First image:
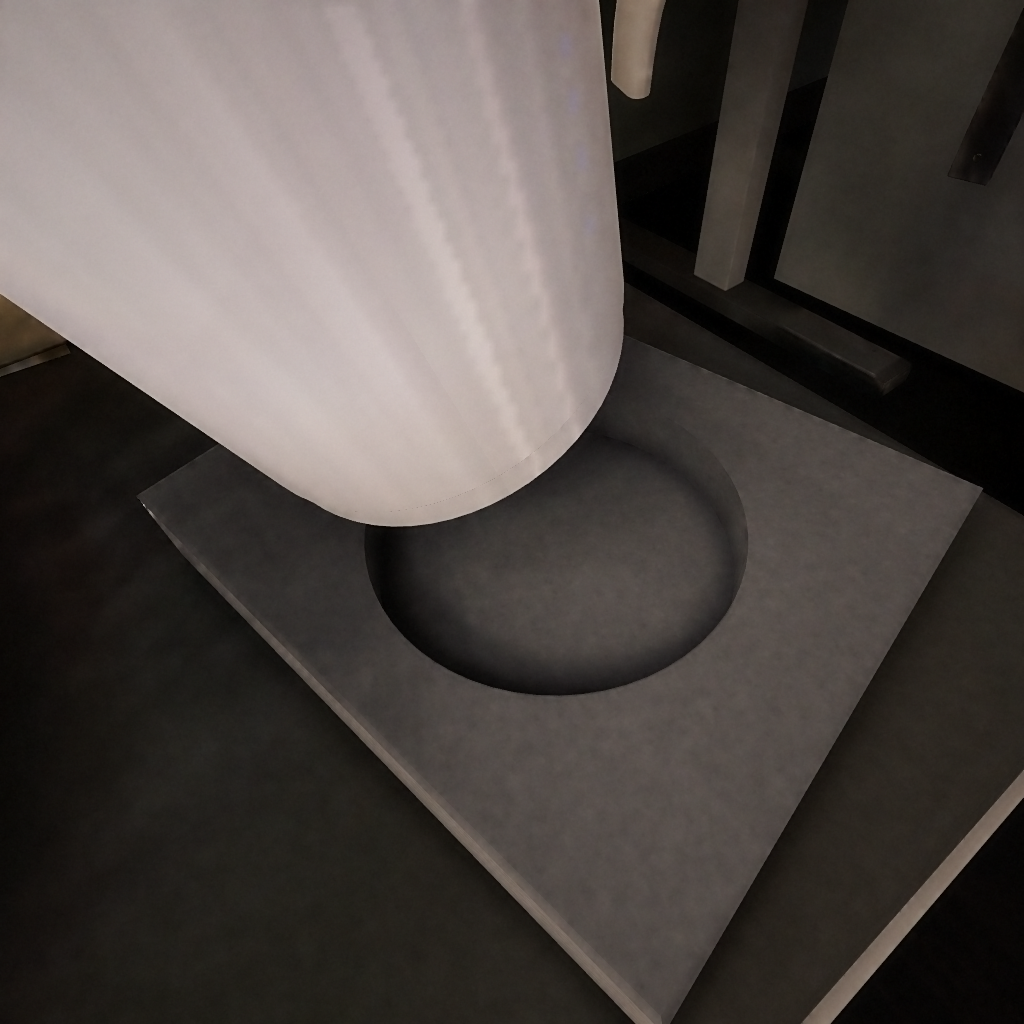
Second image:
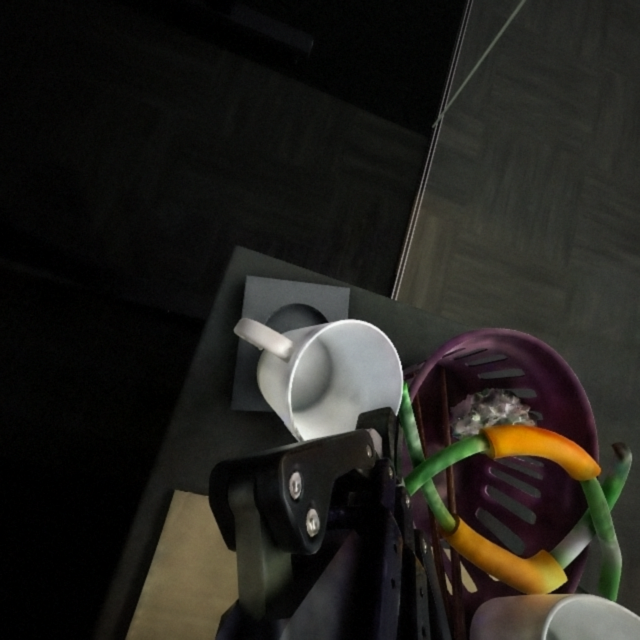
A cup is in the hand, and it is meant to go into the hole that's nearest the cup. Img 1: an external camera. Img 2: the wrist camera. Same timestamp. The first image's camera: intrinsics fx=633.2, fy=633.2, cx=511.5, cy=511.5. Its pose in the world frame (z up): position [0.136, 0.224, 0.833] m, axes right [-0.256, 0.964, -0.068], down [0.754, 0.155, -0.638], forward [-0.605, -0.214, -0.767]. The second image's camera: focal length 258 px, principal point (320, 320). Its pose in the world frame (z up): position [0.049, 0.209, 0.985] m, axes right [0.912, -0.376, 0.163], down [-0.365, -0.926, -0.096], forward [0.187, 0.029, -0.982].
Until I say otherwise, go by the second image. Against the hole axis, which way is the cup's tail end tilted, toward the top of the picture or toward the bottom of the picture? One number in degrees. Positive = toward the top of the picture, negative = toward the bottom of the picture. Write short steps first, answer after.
Leading end at (295, 369)
50 mm back along its center line: (324, 379)
If it were straight, that would be at (300, 377)
The difference has a component of 3.1 px toward the bottom of the picture
At about 1.59 px/mm, that's 3.1 / 1.59 = 1.9 mm
Its tail end leans asin(1.9 / 50) = 2° that way, so its leading end points toward the top of the picture
So: -2
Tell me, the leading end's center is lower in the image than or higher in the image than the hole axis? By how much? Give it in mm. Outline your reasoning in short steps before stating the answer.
Leading end at (295, 369), hole at (296, 339)
Gap along the axis ≈ 22.5 mm
Pushed straight in, it lands at (293, 367)
Its miss has a component of 27.9 px toward the bottom of the picture
Scale that way ≈ 1.11 px/mm
Offset = 27.9 / 1.11 = 25.1 mm
So: lower, 25.1 mm
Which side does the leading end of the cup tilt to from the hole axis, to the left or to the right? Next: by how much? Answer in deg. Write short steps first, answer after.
Leading end at (295, 369)
50 mm back along its center line: (324, 379)
If it were straight, that would be at (300, 377)
The difference has a component of 24.2 px to the right
At about 1.55 px/mm, that's 24.2 / 1.55 = 15.6 mm
Its tail end leans asin(15.6 / 50) = 18° that way, so its leading end points to the left
So: left, 18 deg
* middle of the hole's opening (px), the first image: (550, 512)
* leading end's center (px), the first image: (433, 352)
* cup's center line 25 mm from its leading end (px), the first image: (361, 232)
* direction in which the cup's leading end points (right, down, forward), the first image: [0.28, 0.42, 0.86]
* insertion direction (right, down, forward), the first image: [0.07, 0.64, 0.77]
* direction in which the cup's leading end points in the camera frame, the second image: [-0.46, 0.05, 0.89]
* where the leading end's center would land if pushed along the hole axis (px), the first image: (452, 447)
